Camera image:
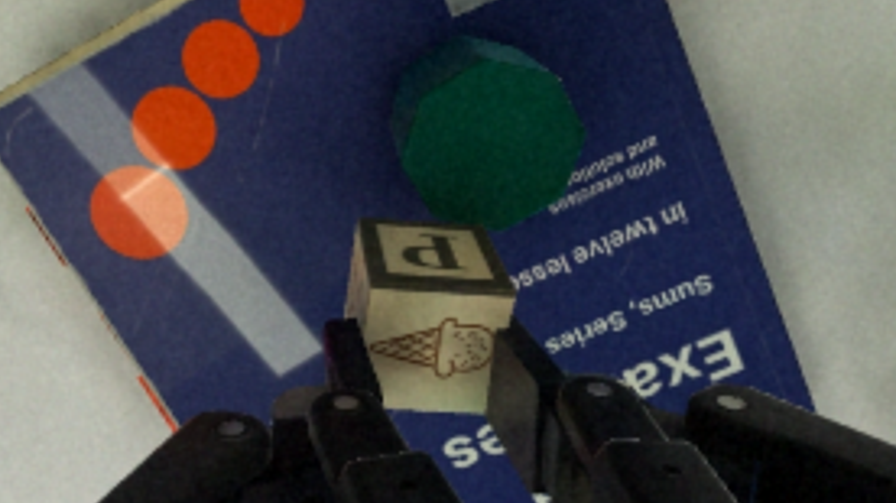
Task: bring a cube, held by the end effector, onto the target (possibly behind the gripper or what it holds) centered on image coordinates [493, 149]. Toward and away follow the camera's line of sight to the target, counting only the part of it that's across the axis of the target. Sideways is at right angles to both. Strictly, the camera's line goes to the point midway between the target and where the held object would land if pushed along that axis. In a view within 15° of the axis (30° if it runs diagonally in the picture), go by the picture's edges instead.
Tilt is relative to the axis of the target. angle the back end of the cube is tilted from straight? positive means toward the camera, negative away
-8°
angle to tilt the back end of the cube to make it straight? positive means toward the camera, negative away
+8°
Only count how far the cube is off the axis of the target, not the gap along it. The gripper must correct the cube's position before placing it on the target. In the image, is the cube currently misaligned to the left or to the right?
To the left
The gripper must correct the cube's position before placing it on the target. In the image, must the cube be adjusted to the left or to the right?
To the right
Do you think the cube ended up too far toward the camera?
No
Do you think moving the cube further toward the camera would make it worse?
No
